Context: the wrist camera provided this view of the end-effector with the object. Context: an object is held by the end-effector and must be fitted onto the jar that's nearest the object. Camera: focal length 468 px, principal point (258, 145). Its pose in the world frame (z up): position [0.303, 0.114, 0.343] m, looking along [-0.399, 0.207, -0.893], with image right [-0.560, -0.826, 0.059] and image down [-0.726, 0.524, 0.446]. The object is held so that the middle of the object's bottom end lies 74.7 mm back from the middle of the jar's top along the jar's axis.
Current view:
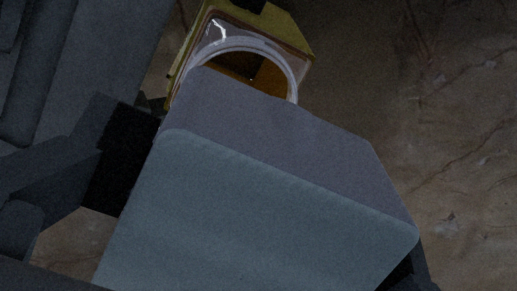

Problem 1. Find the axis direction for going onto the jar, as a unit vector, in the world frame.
[0.00, 0.00, -1.00]
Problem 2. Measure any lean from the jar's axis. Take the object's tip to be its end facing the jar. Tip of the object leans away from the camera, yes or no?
No
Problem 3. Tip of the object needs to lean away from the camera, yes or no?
Yes
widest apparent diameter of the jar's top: 115 px
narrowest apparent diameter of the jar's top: 107 px
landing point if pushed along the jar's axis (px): (238, 87)
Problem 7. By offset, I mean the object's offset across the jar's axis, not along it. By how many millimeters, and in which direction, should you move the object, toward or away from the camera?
7.4 mm away from the camera
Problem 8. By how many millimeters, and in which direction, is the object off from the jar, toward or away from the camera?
7.4 mm toward the camera
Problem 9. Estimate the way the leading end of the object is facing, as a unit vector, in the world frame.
[0.04, -0.09, -0.99]
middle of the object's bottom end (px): (244, 180)
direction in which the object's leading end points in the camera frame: [0.00, -0.52, 0.85]
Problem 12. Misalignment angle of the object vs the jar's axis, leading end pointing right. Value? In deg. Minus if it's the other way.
+3
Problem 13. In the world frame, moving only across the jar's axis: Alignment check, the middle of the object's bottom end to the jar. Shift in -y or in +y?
+y
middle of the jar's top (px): (239, 104)
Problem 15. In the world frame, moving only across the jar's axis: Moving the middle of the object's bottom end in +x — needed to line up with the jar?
no
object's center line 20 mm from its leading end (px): (242, 230)
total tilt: 6°
